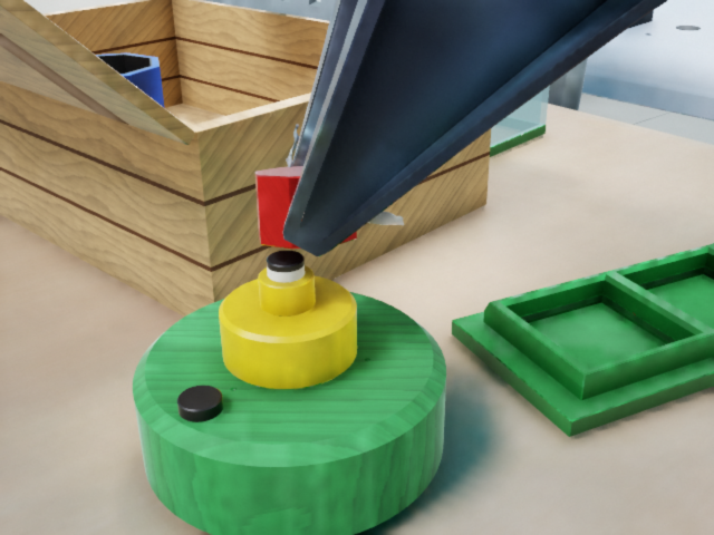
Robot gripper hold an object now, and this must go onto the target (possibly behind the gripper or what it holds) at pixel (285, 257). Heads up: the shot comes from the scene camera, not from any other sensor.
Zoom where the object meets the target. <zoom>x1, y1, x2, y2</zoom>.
<zoom>220, 180, 360, 320</zoom>
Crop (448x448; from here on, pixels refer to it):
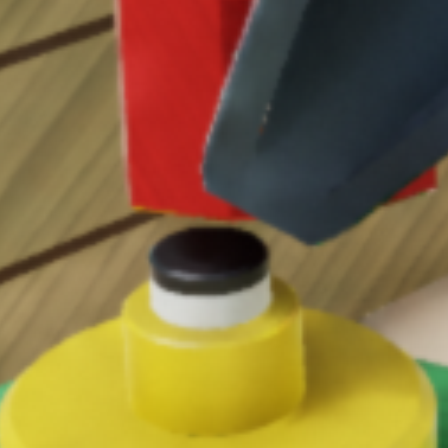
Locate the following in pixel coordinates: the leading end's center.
[278, 193]
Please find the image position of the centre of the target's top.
[208, 249]
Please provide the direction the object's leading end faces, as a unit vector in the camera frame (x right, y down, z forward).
[0.03, 0.97, 0.22]
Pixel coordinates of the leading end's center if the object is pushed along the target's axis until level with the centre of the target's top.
[280, 235]
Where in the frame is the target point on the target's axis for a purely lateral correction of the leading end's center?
[206, 206]
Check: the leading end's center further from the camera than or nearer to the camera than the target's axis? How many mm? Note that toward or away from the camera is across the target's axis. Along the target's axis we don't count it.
2 mm further
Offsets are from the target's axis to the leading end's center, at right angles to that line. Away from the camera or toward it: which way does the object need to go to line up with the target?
toward
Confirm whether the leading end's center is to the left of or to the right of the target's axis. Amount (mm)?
5 mm right
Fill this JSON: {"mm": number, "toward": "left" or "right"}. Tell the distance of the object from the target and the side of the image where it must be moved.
{"mm": 5, "toward": "left"}
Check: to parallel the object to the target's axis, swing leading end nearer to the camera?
no
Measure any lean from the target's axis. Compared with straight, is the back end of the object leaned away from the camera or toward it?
Away from the camera
